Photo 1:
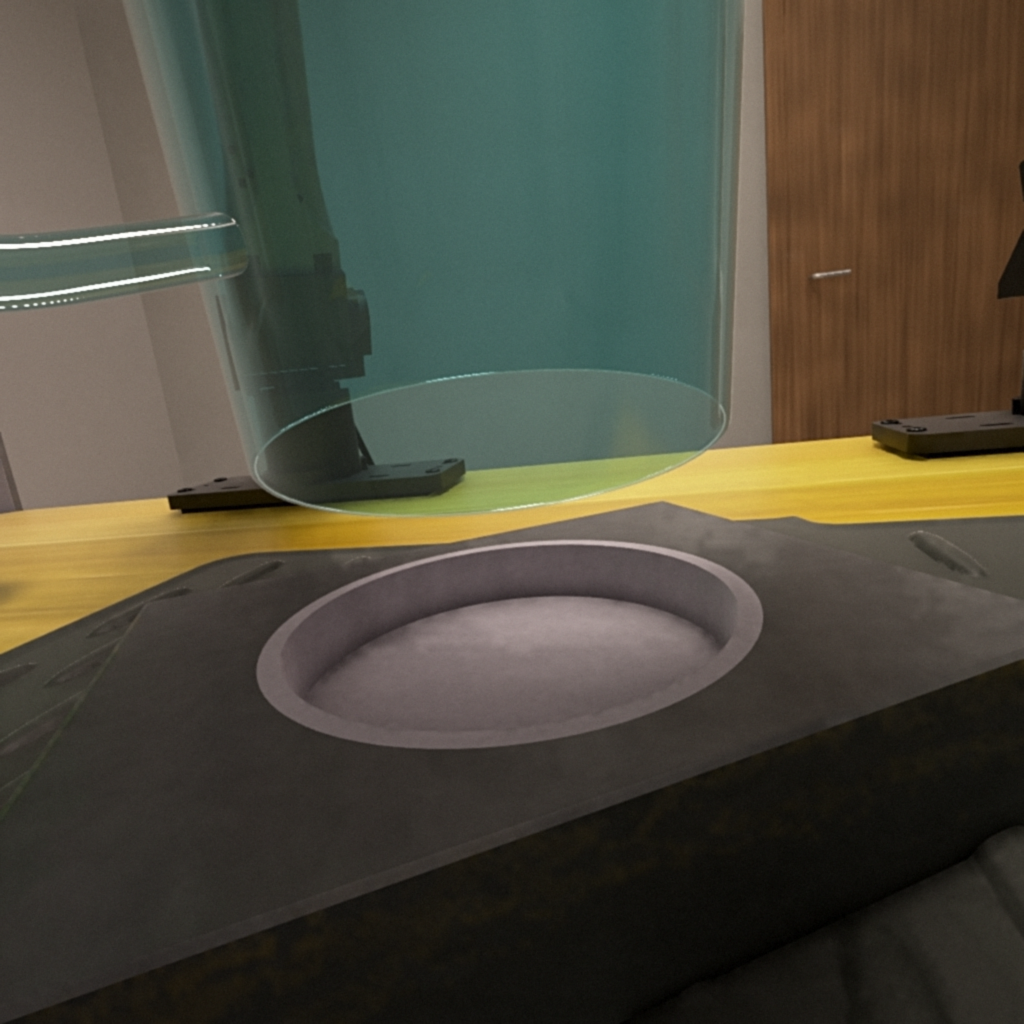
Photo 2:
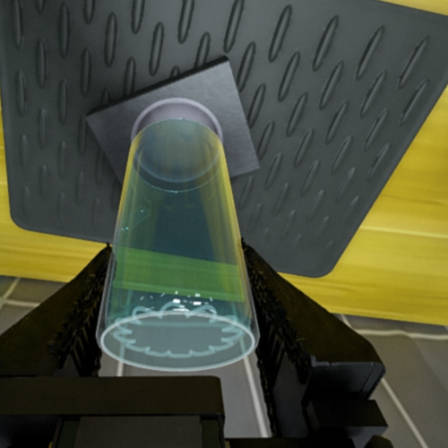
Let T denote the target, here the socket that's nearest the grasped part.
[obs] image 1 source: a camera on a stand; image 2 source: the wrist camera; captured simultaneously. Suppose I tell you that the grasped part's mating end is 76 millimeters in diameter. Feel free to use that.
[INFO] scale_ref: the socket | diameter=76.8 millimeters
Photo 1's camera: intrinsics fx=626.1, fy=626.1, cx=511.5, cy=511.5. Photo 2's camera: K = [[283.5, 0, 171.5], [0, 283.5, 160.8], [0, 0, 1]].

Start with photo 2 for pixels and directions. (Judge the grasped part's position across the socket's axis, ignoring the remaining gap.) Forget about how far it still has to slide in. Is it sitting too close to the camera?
Yes

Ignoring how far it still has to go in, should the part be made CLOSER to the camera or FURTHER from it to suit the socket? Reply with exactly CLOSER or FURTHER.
FURTHER

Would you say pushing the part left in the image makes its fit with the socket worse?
No

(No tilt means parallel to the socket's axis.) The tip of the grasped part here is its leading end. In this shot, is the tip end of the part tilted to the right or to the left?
It's tilted to the left.

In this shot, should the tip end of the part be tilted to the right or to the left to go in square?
It should be tilted to the right.

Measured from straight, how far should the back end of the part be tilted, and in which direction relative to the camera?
12°, toward the camera

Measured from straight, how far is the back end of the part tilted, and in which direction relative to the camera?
12°, away from the camera
